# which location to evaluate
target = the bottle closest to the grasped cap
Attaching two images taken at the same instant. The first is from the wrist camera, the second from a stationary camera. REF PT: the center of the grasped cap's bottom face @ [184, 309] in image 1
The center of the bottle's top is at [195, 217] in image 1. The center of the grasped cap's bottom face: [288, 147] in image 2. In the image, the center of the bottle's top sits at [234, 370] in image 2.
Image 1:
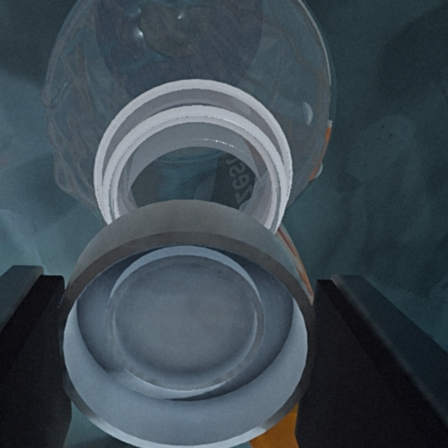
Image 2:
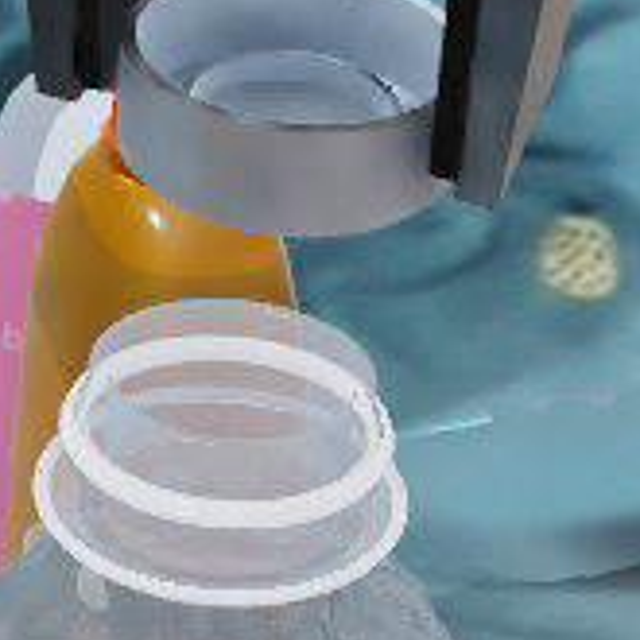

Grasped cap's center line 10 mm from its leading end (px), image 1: [184, 347]
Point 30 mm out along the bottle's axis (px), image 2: [259, 108]
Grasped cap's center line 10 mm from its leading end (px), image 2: [296, 60]
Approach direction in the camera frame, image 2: [-0.14, 0.87, 0.47]
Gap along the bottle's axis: 25.2 mm
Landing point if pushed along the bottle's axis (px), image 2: [265, 363]
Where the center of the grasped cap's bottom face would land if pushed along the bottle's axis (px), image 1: [181, 230]
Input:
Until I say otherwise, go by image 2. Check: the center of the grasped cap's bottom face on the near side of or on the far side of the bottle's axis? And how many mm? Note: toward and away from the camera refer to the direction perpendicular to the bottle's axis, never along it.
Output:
Far side, 2.0 mm
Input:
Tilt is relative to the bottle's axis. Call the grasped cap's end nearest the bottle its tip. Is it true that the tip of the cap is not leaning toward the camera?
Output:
Yes
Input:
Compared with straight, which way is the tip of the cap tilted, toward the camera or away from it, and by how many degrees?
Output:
Away from the camera, 6°
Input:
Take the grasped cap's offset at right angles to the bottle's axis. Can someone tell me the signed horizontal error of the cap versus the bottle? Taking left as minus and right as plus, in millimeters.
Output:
+3.2 mm
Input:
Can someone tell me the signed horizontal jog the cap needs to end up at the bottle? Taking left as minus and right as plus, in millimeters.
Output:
-3.2 mm
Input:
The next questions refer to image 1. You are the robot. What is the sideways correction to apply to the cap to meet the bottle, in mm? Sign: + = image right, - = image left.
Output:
+2.8 mm
